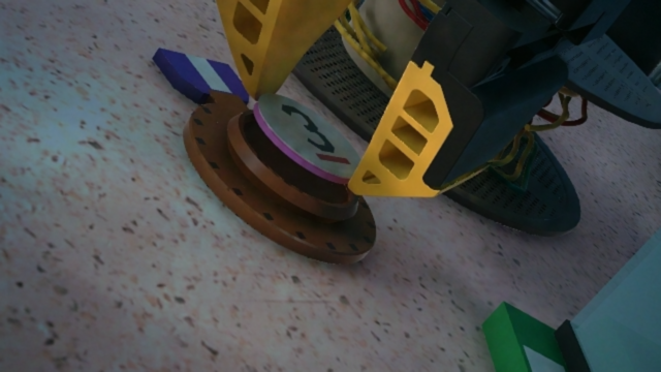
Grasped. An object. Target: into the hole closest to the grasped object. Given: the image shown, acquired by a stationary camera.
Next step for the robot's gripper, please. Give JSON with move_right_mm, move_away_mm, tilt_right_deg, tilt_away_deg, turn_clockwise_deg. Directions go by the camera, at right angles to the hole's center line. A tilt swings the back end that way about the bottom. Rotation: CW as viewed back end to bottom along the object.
{"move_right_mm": 1.4, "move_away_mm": 1.8, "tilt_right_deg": 0, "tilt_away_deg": -1, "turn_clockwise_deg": 0}
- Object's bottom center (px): [305, 142]
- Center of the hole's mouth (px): [300, 157]
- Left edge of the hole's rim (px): [246, 117]
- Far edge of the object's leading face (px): [318, 125]
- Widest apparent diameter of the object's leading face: 127 px
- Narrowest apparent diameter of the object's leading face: 44 px
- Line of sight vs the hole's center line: 68°
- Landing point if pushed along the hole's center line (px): [295, 156]
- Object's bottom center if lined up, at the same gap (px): [310, 143]
